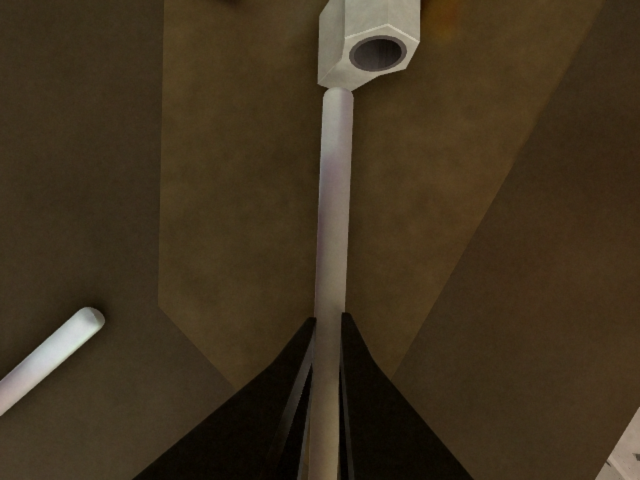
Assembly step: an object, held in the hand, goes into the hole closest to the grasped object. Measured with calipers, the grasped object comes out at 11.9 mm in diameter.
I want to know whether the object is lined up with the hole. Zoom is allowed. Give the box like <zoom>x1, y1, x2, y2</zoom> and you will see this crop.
<zoom>280, 10, 480, 210</zoom>
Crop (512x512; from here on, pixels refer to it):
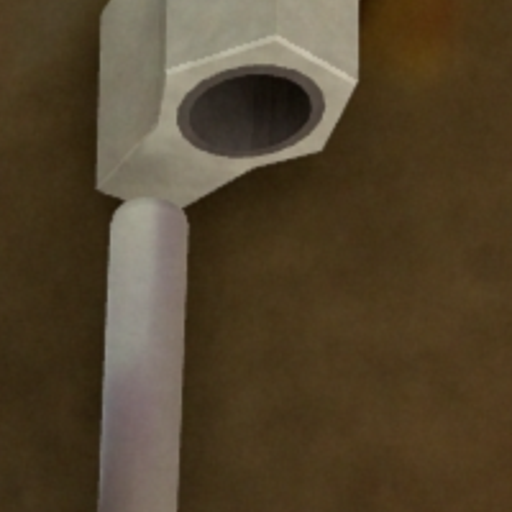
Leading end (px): (149, 214)
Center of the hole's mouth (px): (249, 115)
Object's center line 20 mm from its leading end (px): (144, 337)
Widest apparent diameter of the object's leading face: 74 px
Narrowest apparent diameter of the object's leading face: 44 px
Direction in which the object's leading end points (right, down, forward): [0.05, -0.99, 0.14]
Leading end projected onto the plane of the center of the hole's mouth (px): (151, 157)
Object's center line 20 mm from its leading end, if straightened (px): (146, 342)
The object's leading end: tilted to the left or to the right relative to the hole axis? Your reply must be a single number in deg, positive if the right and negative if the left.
+1
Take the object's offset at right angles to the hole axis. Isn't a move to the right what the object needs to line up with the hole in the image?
Yes
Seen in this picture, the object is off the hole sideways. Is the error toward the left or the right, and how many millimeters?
Toward the left, 14 mm
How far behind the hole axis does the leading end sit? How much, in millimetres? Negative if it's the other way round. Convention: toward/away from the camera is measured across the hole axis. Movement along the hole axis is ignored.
+9
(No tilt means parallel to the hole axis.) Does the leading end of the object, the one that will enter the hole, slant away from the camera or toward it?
away
